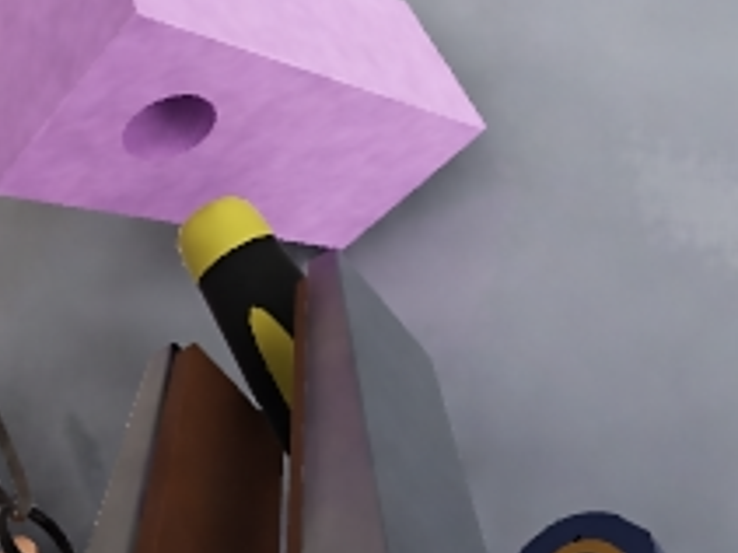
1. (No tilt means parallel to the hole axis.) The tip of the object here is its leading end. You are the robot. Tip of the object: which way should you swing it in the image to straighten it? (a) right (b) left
a
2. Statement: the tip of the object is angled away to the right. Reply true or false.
false
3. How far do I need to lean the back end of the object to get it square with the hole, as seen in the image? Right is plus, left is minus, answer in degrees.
-10°
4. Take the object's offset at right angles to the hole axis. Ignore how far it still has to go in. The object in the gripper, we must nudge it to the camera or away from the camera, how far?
To the camera, 3.6 mm.
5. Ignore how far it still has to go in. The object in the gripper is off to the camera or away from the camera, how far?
Away from the camera, 3.6 mm.
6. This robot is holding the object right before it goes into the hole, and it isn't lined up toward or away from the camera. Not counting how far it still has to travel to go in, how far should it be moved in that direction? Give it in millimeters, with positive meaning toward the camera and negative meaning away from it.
+3.6 mm
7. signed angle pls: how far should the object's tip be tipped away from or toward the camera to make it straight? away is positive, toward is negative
+10°
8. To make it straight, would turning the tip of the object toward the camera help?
No
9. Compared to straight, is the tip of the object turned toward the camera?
Yes
